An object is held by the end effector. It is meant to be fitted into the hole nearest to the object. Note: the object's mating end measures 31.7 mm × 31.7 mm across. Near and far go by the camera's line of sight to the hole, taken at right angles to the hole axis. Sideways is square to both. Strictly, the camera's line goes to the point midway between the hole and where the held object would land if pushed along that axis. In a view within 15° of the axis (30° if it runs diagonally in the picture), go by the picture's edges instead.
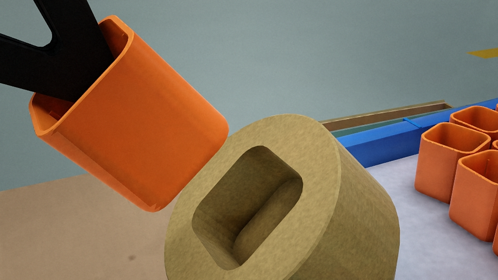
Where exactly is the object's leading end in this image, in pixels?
x=177, y=153
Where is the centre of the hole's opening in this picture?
x=243, y=203
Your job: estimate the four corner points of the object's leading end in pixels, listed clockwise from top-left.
x=197, y=93, x=239, y=131, x=153, y=224, x=124, y=171
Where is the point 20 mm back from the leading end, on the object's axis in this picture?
x=123, y=109
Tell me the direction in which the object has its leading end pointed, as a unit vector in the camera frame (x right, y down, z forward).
[0.61, 0.57, 0.55]
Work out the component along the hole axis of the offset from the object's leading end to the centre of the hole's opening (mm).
29.1
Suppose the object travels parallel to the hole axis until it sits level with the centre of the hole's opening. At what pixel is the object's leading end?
x=244, y=205
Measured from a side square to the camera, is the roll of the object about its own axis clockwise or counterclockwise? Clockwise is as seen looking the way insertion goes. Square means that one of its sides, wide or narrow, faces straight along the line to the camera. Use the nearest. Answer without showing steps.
Clockwise
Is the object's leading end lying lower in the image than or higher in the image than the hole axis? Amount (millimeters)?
0.3 mm lower
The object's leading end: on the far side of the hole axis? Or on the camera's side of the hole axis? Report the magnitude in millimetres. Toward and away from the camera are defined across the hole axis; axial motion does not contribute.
0.6 mm to the camera's side
